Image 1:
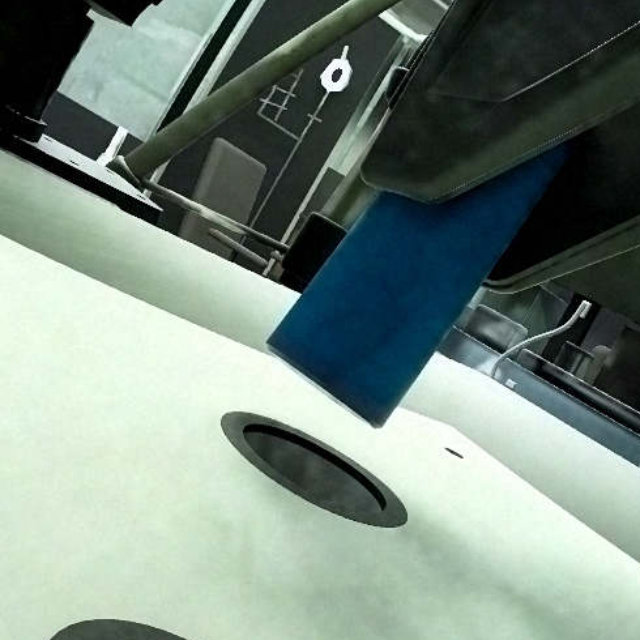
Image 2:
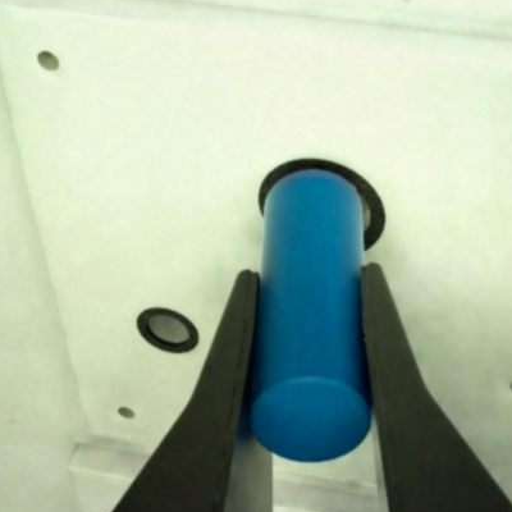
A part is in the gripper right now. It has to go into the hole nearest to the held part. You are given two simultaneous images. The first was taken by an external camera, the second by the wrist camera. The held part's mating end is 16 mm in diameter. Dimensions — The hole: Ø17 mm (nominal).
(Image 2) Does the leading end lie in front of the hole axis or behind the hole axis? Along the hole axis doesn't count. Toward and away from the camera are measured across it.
in front
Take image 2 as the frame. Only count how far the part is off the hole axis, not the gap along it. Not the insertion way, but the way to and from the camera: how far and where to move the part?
6.0 mm farther from the camera
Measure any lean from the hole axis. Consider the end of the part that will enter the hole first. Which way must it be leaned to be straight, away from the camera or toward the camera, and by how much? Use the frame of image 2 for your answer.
Toward the camera, 9°
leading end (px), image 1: (320, 389)
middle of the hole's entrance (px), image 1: (315, 467)
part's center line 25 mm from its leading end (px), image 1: (447, 215)
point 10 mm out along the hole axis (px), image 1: (360, 387)
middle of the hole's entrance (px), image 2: (321, 210)
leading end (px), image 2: (313, 208)
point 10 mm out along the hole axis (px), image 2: (307, 249)
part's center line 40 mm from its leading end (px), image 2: (312, 376)
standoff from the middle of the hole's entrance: 6.7 mm
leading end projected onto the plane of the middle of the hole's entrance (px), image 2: (322, 182)
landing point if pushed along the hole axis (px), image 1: (292, 439)
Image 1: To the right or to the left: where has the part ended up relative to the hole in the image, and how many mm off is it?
To the left, 3.6 mm
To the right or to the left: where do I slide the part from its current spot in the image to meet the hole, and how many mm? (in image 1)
To the right, 3.6 mm
